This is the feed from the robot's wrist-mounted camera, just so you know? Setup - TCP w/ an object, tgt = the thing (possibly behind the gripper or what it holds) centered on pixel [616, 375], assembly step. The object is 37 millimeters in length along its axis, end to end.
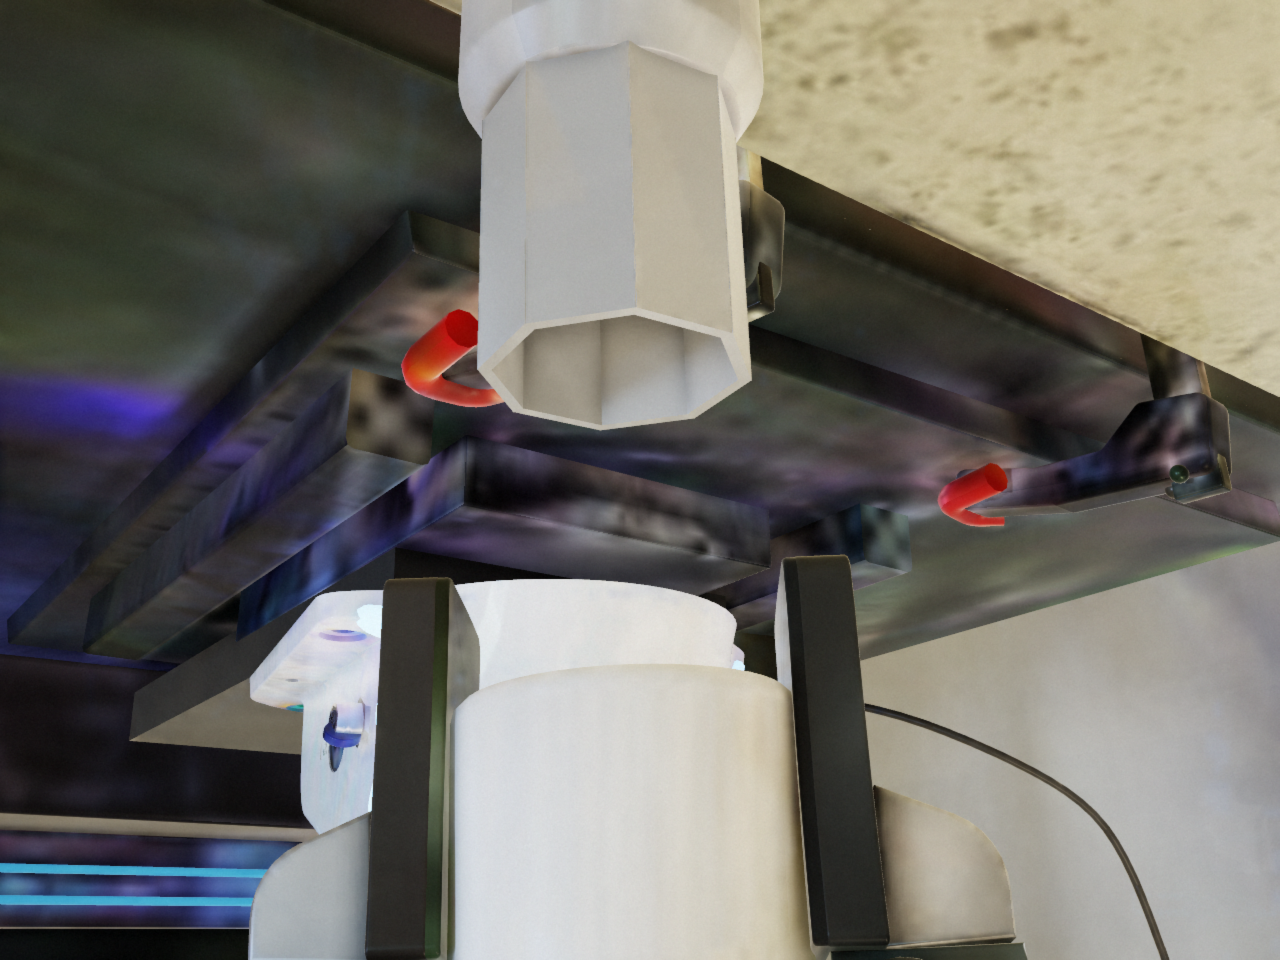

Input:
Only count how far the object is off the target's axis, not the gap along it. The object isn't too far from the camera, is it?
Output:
Yes, it is.

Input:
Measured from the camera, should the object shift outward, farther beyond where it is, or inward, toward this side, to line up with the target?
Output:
Inward

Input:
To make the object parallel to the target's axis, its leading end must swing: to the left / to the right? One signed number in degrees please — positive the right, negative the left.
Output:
1.1

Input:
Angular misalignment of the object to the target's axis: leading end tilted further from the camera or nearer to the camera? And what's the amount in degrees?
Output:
further, 1.2 degrees

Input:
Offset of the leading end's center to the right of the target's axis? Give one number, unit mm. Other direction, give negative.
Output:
0.1
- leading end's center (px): (625, 700)
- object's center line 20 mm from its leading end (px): (634, 905)
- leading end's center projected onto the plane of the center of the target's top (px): (617, 390)
